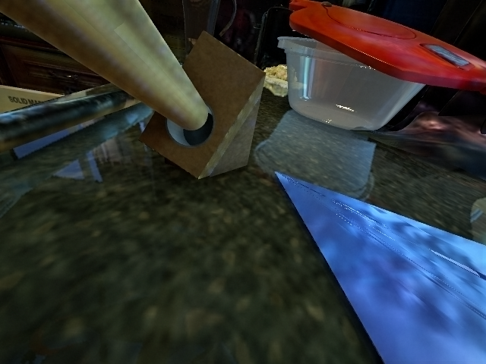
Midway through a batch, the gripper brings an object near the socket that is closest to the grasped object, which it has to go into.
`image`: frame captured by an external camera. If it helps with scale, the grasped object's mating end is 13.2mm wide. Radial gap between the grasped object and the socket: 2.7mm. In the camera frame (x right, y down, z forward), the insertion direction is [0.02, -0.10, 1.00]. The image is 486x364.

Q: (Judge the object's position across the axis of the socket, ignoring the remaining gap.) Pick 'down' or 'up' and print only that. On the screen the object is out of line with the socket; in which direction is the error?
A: up

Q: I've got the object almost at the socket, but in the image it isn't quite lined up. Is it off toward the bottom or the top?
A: top

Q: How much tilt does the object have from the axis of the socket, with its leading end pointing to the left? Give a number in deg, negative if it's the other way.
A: 0

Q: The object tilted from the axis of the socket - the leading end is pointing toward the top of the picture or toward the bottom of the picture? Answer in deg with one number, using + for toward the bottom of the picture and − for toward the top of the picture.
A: 1

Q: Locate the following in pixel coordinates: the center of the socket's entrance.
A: [190, 122]

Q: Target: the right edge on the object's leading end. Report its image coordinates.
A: [208, 114]

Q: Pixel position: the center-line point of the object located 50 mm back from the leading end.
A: [88, 17]

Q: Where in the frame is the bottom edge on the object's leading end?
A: [192, 131]

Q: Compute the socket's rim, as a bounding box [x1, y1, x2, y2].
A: [167, 98, 213, 145]

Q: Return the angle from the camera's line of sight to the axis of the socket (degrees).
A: 19°

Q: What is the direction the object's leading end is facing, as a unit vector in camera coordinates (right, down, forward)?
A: [0.02, -0.08, 1.00]

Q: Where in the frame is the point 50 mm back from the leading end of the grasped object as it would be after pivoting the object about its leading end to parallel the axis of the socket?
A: [90, 22]

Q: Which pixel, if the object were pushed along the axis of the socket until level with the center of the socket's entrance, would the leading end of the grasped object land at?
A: [193, 115]
